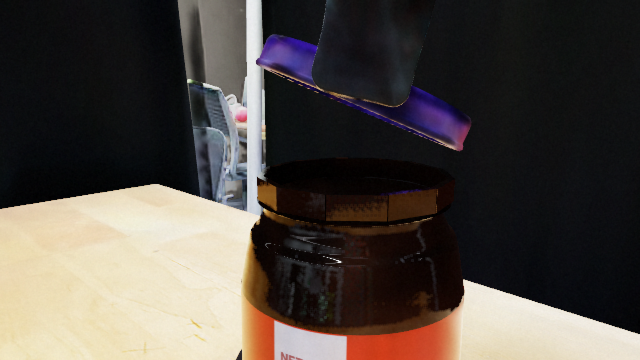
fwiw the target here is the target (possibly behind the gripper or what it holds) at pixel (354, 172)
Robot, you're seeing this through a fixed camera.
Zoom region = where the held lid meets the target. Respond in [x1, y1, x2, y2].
[140, 20, 470, 350]
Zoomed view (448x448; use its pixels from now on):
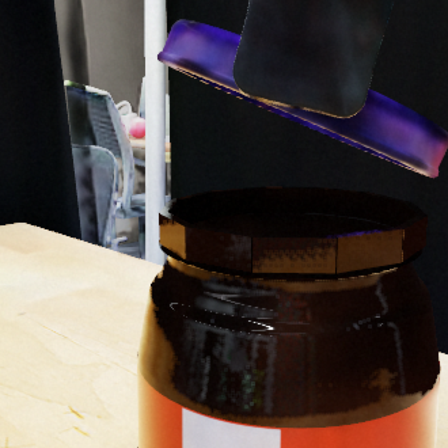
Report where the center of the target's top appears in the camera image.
(291, 206)
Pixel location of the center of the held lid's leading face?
(295, 119)
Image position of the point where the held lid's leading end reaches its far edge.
(291, 120)
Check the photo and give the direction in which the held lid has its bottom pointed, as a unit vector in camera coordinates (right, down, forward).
[-0.39, 0.91, 0.15]
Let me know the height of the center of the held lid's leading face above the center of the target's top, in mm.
20.0
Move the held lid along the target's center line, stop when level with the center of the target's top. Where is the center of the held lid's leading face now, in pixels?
(293, 206)
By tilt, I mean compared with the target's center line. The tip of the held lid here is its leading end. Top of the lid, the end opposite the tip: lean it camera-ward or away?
Camera-ward
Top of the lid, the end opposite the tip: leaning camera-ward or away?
Away
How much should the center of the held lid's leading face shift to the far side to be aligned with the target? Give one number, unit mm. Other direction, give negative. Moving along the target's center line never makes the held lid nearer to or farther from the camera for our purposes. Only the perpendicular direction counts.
-0.3
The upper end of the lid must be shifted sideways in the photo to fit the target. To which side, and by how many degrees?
Left, 22.5°
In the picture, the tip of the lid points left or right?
left
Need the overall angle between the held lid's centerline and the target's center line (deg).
22.8
